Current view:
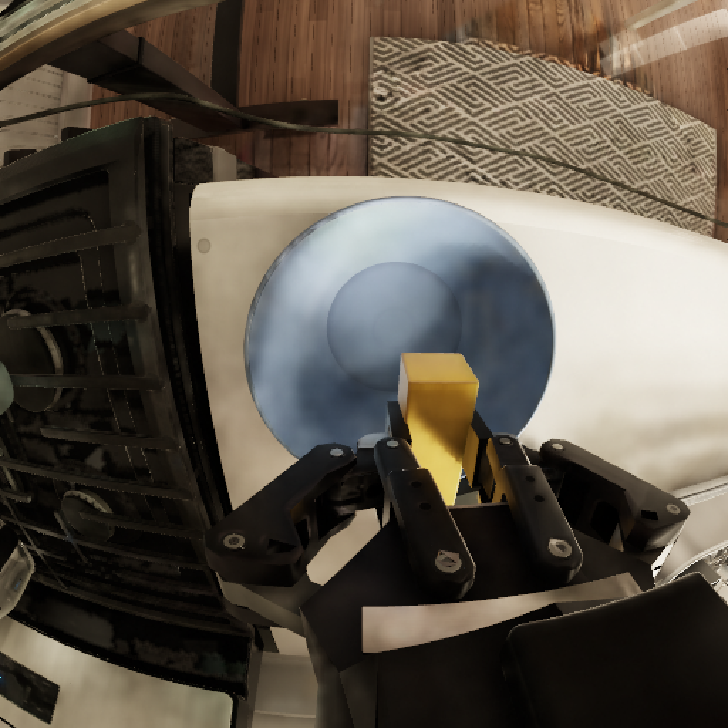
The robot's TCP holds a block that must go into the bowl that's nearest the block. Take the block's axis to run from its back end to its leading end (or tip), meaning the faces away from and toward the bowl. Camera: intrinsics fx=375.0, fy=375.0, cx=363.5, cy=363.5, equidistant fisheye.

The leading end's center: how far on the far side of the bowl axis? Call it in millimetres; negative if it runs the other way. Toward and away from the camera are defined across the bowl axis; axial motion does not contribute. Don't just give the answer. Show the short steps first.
Leading end at (422, 430), bowl at (407, 367)
Gap along the axis ≈ 25.2 mm
Pushed straight in, it lands at (415, 405)
Its miss has a component of 38.1 px to the far side
Scale that way ≈ 1.69 px/mm
Offset = 38.1 / 1.69 = 22.5 mm
Final answer: 22.5

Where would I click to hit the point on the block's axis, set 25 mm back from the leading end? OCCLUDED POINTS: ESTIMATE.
(431, 464)

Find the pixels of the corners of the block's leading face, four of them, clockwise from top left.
(400, 351), (461, 352), (439, 491), (389, 492)

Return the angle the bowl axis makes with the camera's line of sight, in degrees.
25 degrees

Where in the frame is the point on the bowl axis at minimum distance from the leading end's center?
(414, 390)
